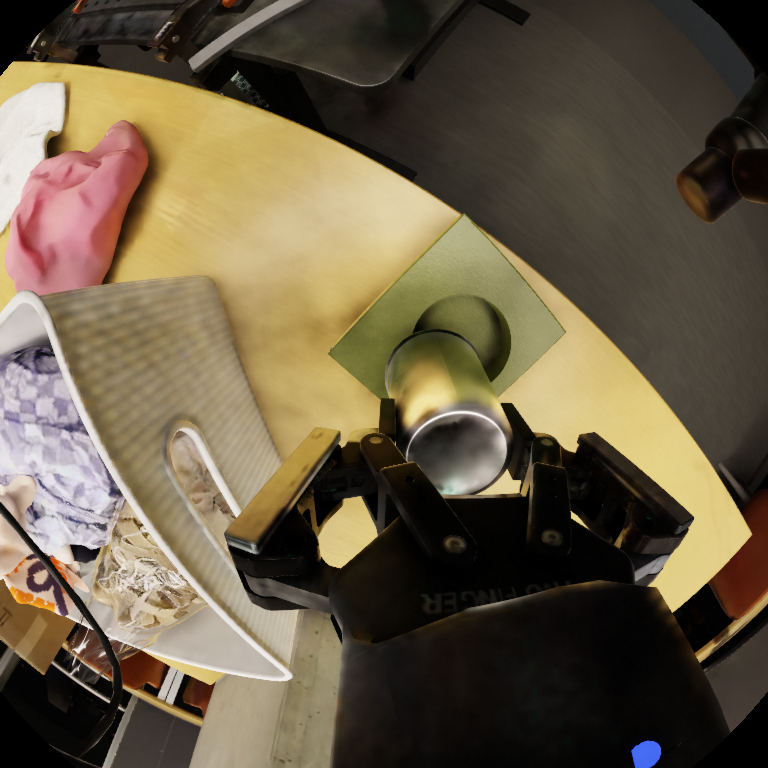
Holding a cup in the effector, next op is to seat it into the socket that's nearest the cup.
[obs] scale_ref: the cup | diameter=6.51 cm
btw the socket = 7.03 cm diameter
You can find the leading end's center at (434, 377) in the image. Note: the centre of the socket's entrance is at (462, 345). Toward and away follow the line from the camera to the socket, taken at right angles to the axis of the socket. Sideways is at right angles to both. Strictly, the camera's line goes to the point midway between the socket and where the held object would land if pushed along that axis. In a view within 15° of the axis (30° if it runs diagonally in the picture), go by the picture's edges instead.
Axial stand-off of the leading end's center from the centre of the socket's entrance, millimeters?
13 mm
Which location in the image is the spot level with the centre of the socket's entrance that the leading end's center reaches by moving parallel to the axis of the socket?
(432, 370)
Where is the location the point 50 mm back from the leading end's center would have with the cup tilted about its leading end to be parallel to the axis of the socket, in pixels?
(445, 410)
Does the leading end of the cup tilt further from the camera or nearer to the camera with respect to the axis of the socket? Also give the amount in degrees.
nearer, 1°
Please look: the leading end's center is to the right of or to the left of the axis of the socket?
left
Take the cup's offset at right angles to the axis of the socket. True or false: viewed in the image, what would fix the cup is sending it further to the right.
True
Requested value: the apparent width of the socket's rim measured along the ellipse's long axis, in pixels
102 px
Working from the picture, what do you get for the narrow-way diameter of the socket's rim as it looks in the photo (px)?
97 px
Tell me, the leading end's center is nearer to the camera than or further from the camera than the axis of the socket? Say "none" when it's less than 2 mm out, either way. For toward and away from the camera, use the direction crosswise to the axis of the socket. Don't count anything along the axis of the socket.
further
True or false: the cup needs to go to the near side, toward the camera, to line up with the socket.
True
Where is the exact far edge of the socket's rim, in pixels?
(482, 387)
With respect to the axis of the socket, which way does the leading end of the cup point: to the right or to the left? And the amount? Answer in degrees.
right, 1°
